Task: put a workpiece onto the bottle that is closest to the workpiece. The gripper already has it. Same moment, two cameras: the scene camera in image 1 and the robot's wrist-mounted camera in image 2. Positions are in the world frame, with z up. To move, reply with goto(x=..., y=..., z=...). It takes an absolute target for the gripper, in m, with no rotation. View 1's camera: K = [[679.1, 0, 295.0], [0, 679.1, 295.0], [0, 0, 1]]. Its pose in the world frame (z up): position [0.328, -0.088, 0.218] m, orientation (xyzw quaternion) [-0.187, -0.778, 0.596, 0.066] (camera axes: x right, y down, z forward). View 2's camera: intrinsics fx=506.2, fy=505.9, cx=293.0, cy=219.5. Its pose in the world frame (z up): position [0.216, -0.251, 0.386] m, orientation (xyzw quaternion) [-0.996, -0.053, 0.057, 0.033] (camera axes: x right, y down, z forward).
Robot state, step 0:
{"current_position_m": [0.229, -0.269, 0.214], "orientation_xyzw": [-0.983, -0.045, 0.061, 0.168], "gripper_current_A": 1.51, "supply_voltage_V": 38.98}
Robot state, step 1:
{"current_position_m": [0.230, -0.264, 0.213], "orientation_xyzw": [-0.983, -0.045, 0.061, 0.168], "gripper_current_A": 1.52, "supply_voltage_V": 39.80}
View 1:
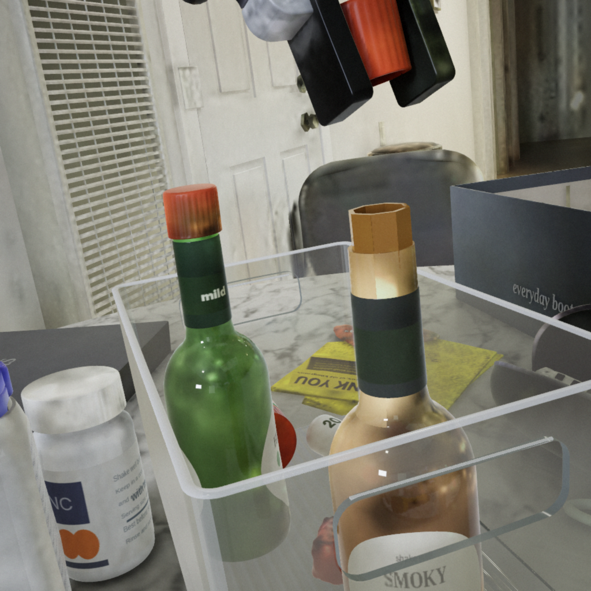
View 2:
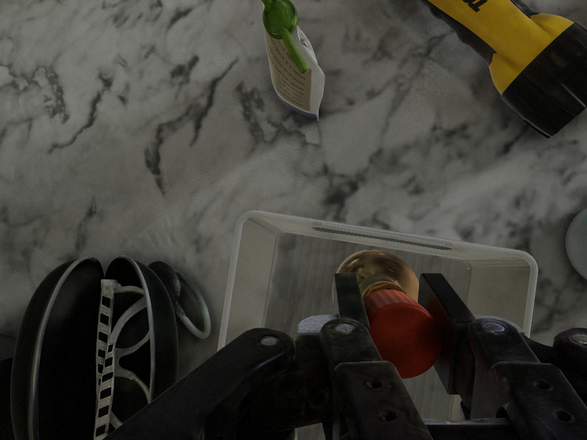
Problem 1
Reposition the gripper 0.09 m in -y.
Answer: goto(x=0.230, y=-0.354, z=0.213)
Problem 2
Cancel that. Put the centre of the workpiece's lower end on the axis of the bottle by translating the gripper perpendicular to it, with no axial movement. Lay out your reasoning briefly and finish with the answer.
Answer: Now at [0.230, -0.264, 0.213]
Move by [0.002, 0.001, 0.000]
x: 0.230 + 0.002 = 0.232
y: -0.264 + 0.001 = -0.263
z: 0.213 + 0.000 = 0.213
So: goto(x=0.232, y=-0.263, z=0.213)
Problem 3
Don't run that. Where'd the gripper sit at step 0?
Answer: [0.229, -0.269, 0.214]
